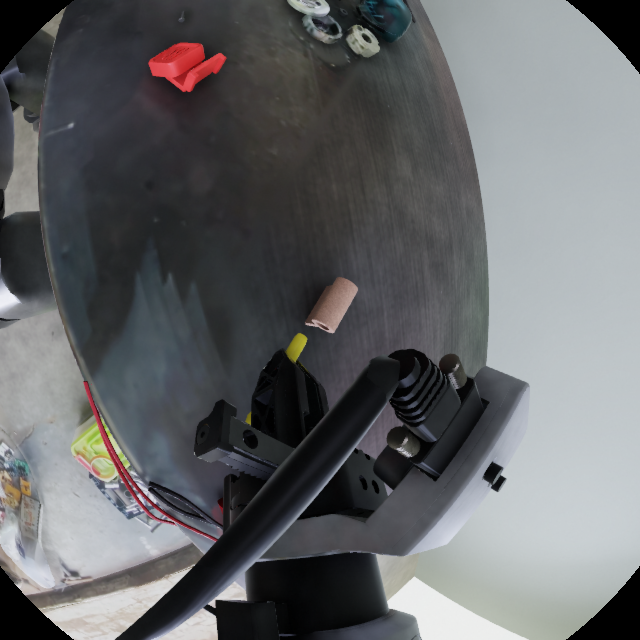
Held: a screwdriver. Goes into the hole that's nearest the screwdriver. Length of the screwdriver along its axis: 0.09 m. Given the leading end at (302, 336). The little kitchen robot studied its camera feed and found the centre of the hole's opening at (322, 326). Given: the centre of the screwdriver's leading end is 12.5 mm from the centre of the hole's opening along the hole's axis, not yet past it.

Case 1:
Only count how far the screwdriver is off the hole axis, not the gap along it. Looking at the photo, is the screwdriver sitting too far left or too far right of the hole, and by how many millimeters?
Too far left, 7.7 mm

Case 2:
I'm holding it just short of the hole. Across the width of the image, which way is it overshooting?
To the left.

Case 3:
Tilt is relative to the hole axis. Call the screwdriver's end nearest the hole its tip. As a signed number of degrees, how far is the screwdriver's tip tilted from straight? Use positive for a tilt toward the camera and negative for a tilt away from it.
-10°

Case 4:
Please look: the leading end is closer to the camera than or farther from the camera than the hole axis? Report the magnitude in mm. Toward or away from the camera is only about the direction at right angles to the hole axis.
Can't tell exactly from this view: probably between 13.0 mm closer and 0.0 mm. A closer look or another angle would help.

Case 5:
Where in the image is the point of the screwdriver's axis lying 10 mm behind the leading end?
(294, 349)

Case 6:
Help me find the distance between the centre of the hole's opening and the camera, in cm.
17.7 cm

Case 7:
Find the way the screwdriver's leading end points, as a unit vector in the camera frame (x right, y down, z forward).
[0.47, -0.80, 0.38]

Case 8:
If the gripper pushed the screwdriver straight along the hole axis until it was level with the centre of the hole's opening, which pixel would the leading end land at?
(312, 319)
